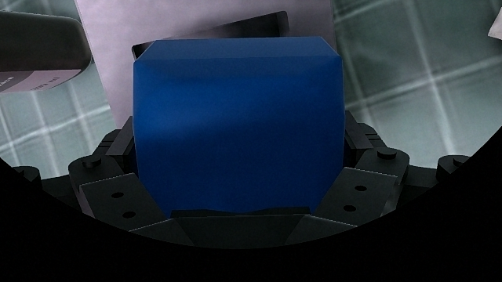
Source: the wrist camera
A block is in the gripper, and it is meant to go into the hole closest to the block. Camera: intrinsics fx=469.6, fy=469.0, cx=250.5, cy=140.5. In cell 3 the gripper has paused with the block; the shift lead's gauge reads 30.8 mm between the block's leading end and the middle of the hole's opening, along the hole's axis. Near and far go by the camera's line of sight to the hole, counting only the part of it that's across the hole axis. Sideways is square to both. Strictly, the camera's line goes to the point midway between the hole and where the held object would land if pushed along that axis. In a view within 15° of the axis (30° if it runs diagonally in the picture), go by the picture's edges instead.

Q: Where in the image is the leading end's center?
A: (240, 118)
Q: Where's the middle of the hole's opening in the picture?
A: (226, 101)
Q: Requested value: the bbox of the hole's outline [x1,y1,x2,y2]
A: [130, 9, 306, 185]
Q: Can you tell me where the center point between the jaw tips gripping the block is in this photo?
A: (240, 139)
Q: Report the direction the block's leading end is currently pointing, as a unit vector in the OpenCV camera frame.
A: [-0.02, -0.37, 0.93]
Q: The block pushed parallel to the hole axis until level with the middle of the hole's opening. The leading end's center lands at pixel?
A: (226, 95)
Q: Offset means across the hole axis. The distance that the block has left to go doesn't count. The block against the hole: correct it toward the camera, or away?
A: away
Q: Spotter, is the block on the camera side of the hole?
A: Yes
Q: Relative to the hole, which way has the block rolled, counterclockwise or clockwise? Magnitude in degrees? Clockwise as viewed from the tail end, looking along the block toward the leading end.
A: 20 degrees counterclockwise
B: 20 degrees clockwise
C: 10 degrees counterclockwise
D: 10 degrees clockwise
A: D
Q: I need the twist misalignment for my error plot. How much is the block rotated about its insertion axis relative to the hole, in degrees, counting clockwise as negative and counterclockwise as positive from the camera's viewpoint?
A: -10°
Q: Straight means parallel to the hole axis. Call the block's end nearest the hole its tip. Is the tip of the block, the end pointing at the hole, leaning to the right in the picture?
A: Yes
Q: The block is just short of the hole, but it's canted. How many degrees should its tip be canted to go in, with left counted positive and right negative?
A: +10°
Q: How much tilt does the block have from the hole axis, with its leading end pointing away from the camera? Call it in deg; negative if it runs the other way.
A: 7
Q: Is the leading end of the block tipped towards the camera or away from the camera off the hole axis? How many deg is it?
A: away, 7 degrees
